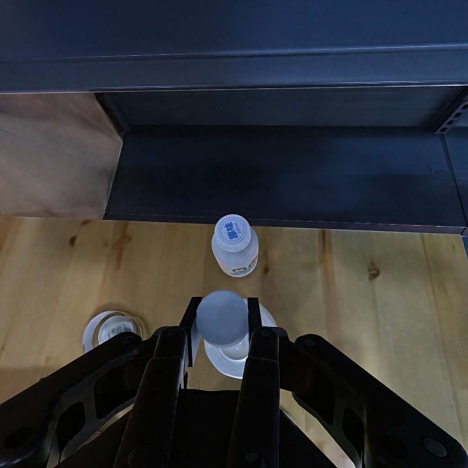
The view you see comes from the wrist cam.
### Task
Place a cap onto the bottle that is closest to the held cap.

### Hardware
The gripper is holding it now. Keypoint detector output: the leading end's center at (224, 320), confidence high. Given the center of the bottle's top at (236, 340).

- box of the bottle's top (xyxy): [217, 319, 255, 361]
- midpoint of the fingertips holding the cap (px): (225, 311)
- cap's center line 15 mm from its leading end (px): (221, 315)
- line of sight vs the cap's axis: 12 degrees
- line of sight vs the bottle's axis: 4 degrees
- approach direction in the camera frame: [0.07, 0.34, 0.94]
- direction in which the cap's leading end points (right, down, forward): [0.06, 0.49, 0.87]
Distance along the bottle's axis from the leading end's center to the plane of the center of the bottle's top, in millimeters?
Hard to tell when looking along the axis: probably 8 to 26 mm. A side view would help.
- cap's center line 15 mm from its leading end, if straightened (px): (221, 320)
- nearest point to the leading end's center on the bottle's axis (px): (234, 341)
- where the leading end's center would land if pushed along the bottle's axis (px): (227, 321)
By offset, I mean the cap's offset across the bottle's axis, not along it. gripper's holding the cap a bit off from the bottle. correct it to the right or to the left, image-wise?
to the right
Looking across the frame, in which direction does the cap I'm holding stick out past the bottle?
To the left.
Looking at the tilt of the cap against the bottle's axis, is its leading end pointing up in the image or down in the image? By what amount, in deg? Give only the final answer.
down, 9 degrees
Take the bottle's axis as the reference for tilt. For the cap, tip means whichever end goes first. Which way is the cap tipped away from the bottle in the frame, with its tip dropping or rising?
dropping
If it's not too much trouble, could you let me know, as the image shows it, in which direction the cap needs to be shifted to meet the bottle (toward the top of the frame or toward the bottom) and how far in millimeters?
Toward the bottom of the frame, 11.3 mm
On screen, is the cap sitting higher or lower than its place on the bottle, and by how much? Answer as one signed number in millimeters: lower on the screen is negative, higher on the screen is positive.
+11.3 mm
